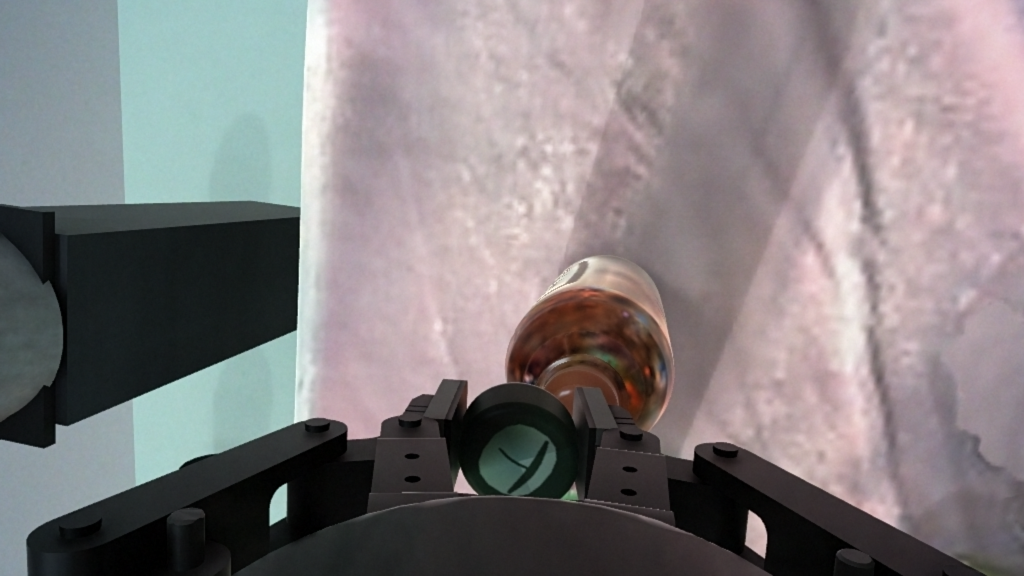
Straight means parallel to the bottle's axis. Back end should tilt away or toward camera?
toward
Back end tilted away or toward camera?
away
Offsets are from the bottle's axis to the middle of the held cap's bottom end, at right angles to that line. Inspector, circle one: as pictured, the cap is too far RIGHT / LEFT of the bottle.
Left
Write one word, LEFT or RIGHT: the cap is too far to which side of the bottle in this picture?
LEFT
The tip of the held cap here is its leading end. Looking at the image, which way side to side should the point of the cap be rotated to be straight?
Right
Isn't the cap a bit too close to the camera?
Yes
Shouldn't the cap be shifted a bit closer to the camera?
No
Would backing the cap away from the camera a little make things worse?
No
